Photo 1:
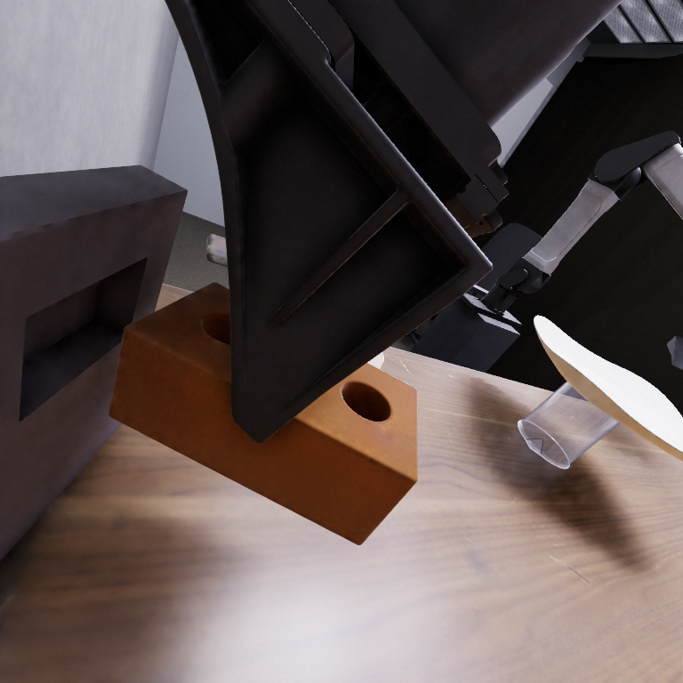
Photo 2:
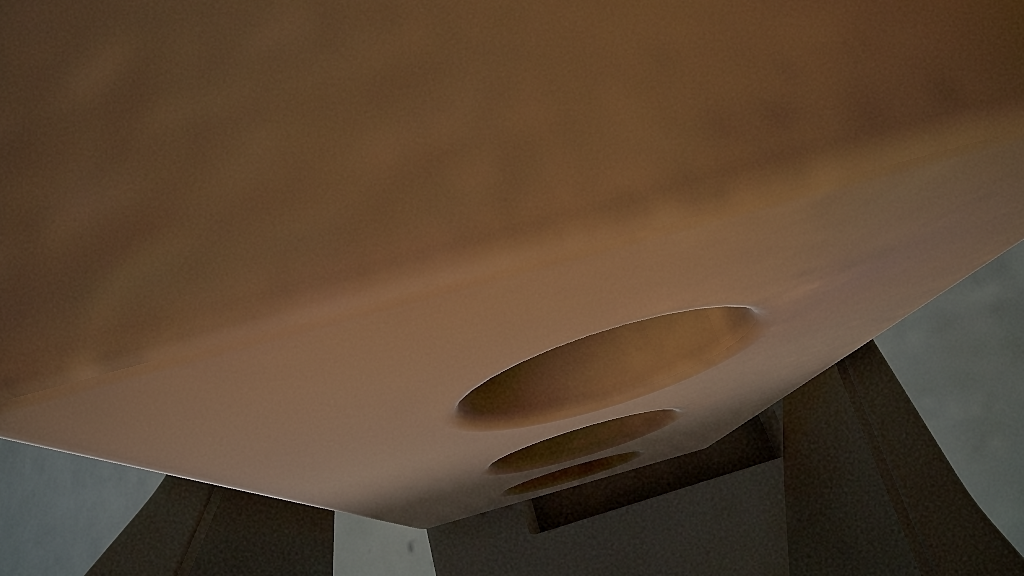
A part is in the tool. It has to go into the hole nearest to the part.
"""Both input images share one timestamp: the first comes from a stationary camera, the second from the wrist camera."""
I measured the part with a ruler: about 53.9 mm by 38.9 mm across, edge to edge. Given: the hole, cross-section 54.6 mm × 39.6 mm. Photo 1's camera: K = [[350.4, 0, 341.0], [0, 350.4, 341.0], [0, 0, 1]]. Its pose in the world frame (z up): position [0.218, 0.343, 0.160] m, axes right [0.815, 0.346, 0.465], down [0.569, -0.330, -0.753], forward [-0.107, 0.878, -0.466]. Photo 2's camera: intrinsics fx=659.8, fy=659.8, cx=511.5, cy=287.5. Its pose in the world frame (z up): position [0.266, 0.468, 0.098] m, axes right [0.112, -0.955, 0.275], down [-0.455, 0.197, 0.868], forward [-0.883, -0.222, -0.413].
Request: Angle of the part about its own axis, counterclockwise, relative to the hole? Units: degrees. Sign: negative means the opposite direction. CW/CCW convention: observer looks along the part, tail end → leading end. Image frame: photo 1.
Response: -1
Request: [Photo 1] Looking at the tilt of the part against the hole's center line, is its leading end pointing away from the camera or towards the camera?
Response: Away
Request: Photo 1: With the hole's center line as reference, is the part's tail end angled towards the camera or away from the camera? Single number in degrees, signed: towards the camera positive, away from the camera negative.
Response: 8
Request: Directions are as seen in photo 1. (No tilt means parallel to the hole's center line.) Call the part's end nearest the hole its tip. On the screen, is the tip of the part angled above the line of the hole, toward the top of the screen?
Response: Yes
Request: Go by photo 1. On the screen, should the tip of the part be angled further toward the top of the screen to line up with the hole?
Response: No
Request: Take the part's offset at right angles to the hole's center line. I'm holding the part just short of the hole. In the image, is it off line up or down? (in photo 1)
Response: up
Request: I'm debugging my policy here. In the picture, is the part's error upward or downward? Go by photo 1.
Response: Upward
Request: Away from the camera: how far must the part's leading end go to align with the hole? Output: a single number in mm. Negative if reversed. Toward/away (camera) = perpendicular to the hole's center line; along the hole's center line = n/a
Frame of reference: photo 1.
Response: -14.4
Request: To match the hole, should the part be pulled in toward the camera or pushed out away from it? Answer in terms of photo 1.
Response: Pulled in
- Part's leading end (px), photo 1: (166,340)
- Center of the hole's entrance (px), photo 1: (91,329)
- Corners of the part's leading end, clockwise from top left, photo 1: (121,326), (214,280), (193,349), (105,416)
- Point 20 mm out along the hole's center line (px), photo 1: (149,354)
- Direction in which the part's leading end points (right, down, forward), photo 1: [-0.88, -0.47, -0.02]
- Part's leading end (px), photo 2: (536,385)
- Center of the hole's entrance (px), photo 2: (626,401)
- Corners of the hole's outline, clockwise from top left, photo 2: (481,356), (714,278), (793,453), (530,536)
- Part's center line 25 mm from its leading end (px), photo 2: (535,346)
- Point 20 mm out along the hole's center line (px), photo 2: (622,378)
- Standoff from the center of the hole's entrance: 19.0 mm
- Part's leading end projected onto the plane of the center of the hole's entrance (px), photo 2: (550,406)
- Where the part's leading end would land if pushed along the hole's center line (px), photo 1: (117,319)
